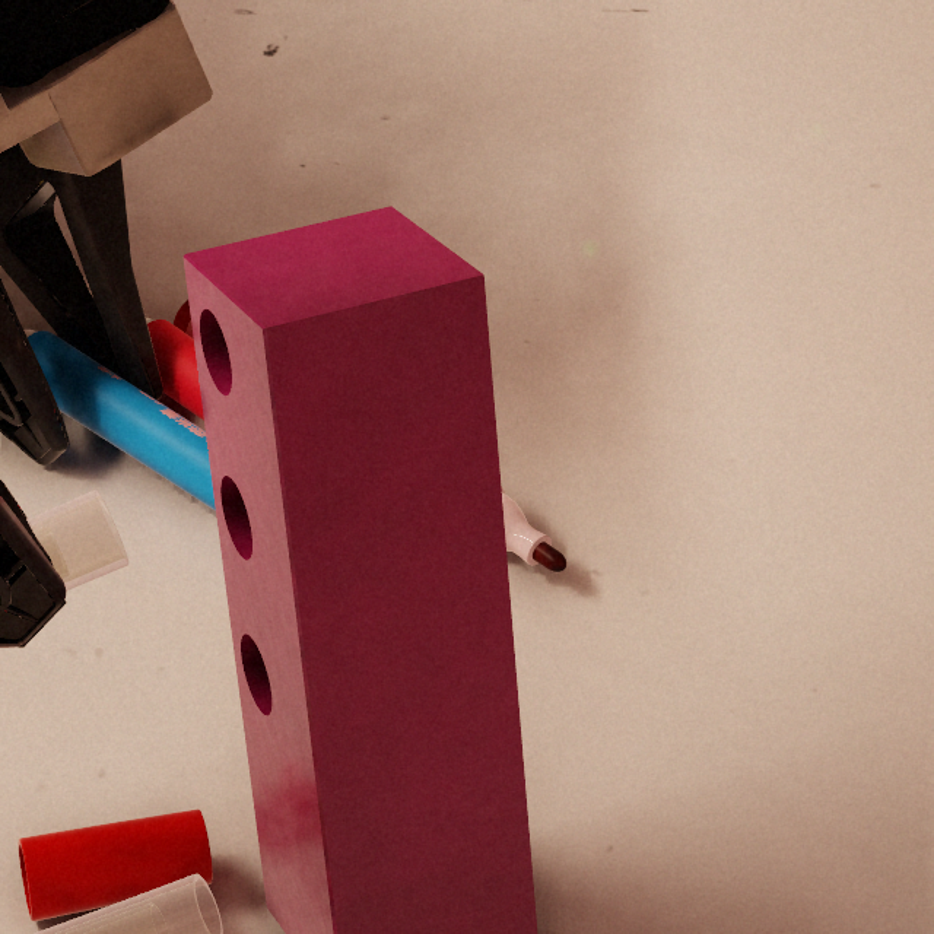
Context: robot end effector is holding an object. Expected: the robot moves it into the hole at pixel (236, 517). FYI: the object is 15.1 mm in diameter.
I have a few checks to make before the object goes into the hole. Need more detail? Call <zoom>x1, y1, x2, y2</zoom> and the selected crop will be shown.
<zoom>0, 290, 340, 630</zoom>
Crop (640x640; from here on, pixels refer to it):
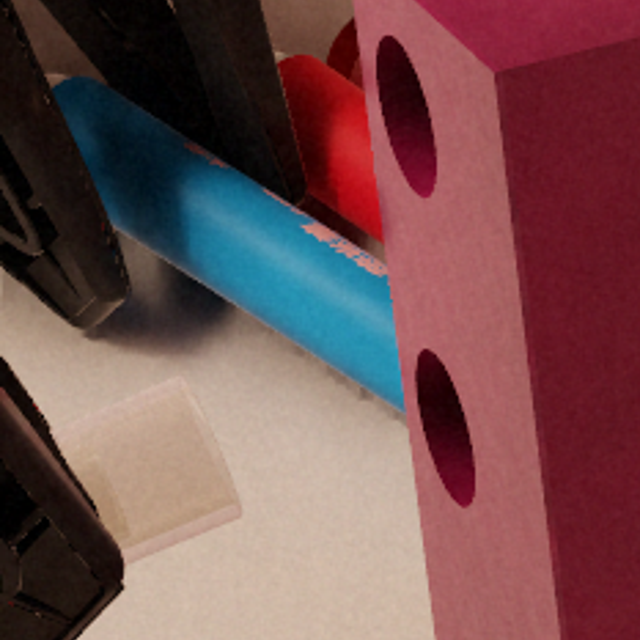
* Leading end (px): (211, 445)
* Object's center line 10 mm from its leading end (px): (116, 486)
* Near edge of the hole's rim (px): (466, 422)
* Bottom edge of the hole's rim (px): (466, 507)
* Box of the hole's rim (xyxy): [415, 349, 475, 507]
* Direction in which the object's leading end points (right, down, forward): [0.90, -0.39, 0.20]
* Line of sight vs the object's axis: 85°
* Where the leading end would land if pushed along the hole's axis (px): (464, 378)

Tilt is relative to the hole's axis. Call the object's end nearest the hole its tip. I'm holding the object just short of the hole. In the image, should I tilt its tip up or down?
Down

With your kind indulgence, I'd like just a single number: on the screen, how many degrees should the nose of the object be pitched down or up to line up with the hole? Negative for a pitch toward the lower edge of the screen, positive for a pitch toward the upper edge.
-9°

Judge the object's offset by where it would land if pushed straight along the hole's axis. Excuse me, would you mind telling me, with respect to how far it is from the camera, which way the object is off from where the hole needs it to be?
Too near the camera

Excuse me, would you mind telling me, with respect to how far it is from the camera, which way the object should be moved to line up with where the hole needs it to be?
Farther from the camera

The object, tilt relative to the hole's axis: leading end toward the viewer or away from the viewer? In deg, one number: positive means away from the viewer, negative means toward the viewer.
-8

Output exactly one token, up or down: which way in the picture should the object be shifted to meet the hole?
down

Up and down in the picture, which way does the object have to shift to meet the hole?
Down
